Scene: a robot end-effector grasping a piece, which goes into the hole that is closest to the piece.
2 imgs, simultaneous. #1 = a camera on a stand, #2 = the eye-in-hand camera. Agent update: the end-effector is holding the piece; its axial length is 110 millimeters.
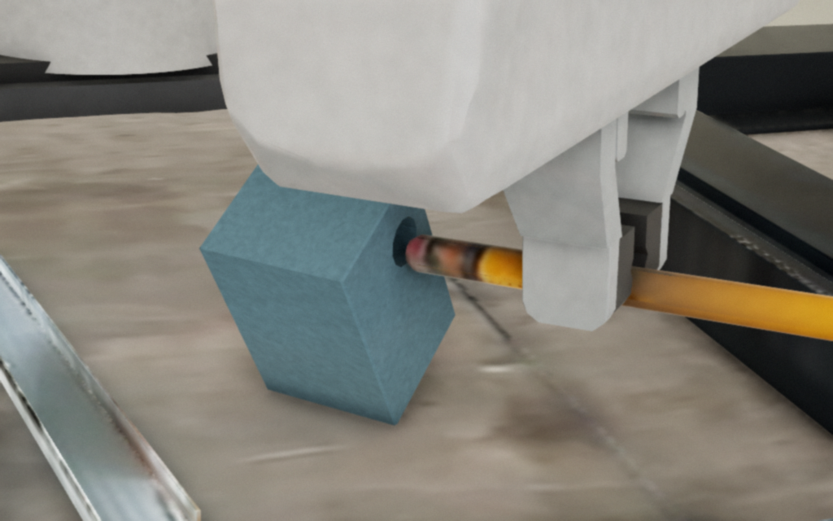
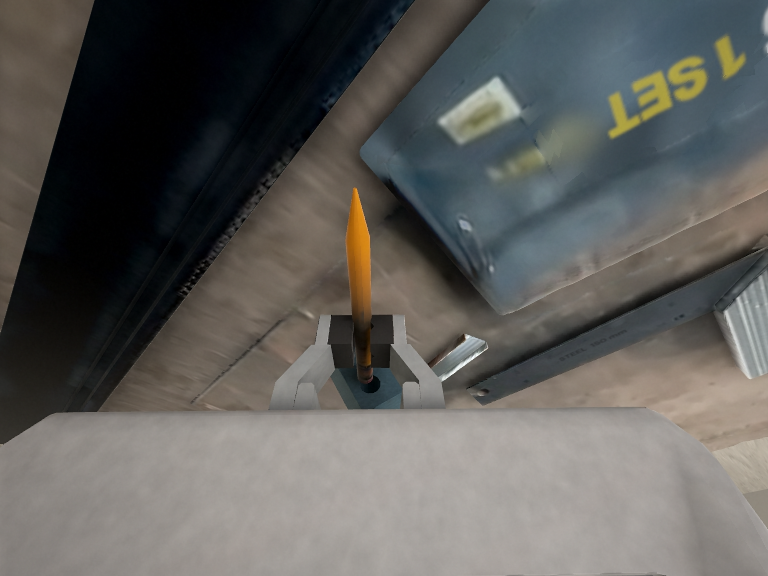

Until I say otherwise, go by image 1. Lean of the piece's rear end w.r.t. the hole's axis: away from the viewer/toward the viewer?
Toward
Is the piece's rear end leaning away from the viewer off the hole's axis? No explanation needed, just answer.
No
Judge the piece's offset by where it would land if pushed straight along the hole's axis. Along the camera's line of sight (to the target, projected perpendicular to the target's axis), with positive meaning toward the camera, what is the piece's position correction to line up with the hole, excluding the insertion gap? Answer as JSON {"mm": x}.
{"mm": 3.5}
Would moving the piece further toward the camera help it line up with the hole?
Yes
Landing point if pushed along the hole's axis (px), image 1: x=409, y=251
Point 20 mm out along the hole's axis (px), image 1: x=488, y=259
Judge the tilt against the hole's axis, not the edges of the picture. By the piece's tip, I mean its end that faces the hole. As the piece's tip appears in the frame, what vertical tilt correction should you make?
Tip tilted up
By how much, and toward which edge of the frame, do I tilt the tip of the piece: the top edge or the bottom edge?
3° toward the top edge
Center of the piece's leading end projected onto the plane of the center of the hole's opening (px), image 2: x=365, y=379
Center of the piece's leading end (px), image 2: x=365, y=378
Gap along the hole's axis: 0.0005 m
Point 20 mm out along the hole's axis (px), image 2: x=369, y=361
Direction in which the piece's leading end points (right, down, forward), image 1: [-0.88, -0.14, 0.45]
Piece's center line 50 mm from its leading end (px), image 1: x=628, y=286
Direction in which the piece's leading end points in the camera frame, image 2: [-0.01, 0.71, 0.70]
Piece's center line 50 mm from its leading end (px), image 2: x=362, y=319
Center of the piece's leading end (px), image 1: x=411, y=251
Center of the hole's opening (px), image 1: x=404, y=241
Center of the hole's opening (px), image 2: x=370, y=384
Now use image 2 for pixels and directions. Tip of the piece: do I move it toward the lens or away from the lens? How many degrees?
Toward the lens, 4°
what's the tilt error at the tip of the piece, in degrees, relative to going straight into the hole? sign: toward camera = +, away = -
-4°
